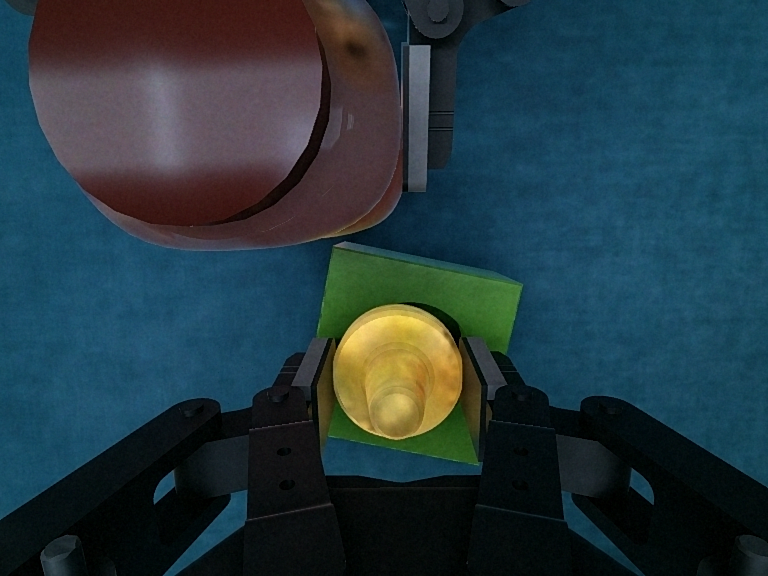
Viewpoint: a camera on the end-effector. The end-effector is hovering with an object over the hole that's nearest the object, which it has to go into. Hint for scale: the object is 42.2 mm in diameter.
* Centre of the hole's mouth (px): [410, 364]
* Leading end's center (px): [397, 364]
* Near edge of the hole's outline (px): [403, 302]
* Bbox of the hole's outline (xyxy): [348, 302, 473, 425]
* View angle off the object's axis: 13.9 deg
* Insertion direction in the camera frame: [0.01, -0.13, 0.99]
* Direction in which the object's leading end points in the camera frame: [0.03, -0.08, 1.00]
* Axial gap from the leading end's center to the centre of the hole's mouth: 1.5 mm
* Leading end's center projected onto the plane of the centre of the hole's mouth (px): [397, 362]
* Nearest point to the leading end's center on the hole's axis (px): [410, 366]
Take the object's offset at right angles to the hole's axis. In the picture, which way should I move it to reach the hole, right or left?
right
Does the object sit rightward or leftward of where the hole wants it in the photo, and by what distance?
Leftward, 4.4 mm
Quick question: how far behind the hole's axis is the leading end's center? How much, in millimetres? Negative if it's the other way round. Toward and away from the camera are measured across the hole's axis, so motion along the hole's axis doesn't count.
-1.2
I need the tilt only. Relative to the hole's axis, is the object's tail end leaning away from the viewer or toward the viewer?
Toward
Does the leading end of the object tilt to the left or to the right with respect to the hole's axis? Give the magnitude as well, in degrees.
0.8 deg right
